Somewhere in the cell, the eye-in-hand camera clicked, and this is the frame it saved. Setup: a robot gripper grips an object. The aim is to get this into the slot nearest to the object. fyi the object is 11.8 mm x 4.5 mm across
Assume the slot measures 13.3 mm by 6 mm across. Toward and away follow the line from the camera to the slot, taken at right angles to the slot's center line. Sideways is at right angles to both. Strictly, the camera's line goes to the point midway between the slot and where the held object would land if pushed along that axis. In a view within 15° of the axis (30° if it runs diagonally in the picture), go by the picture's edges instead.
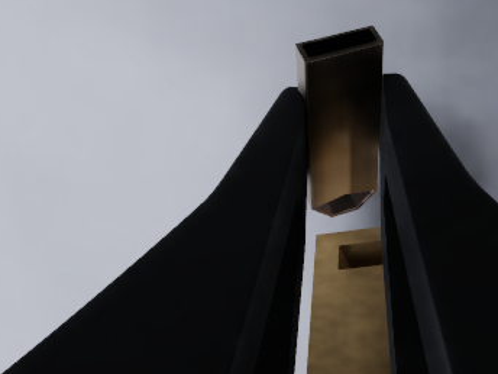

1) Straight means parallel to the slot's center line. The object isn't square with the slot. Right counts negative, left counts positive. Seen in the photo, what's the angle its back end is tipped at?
-15°

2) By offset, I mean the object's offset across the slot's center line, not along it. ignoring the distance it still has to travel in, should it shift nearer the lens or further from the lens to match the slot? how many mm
further from the lens, 3.4 mm

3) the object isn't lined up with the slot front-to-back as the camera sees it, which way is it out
forward, toward the camera

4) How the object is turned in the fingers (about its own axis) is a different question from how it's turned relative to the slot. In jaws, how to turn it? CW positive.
+22°

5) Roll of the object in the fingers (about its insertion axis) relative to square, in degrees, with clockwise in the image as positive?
-22°

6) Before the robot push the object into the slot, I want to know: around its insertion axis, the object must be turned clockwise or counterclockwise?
Clockwise
